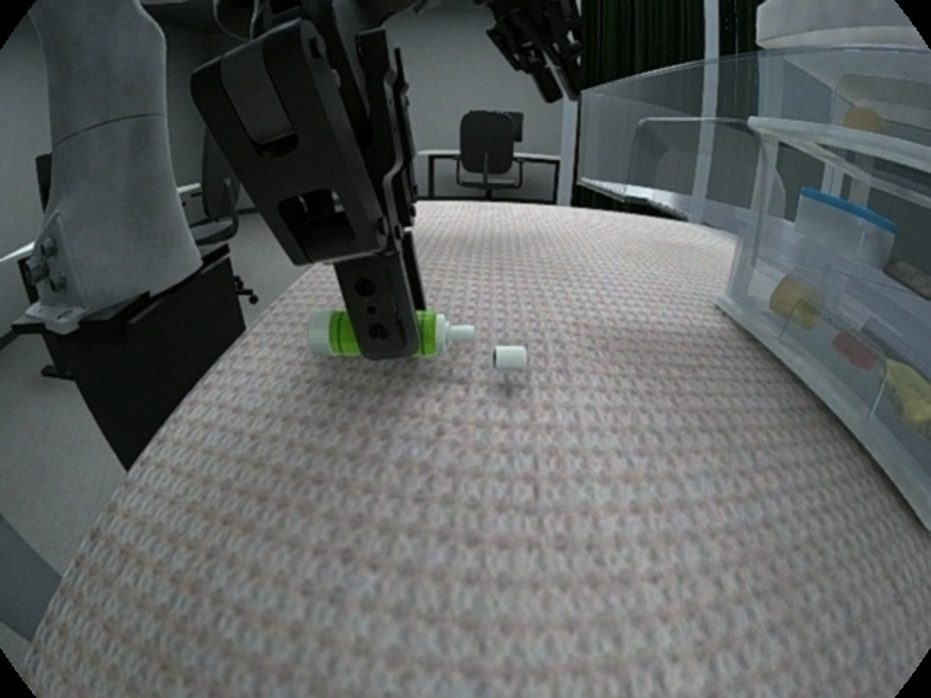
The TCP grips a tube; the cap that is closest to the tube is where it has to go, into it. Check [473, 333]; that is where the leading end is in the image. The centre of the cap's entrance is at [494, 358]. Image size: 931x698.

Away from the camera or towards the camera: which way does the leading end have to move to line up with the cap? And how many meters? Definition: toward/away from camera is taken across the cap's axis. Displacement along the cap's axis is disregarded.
Hard to tell from this view: somewhere between 0.012 m towards and 0.010 m away. I'd look again from closer, or from another side.
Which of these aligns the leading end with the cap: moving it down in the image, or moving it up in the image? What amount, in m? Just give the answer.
0.009 m down
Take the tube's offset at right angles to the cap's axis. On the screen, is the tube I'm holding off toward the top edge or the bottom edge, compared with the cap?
top
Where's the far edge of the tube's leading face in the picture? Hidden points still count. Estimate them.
[473, 334]
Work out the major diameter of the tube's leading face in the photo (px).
17
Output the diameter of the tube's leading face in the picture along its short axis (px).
1
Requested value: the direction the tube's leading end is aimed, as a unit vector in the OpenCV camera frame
[1.00, 0.01, 0.01]
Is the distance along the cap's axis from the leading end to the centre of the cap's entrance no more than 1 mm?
no
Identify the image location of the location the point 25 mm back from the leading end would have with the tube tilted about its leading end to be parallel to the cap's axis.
[409, 333]
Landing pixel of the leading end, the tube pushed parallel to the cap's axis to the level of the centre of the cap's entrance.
[493, 334]
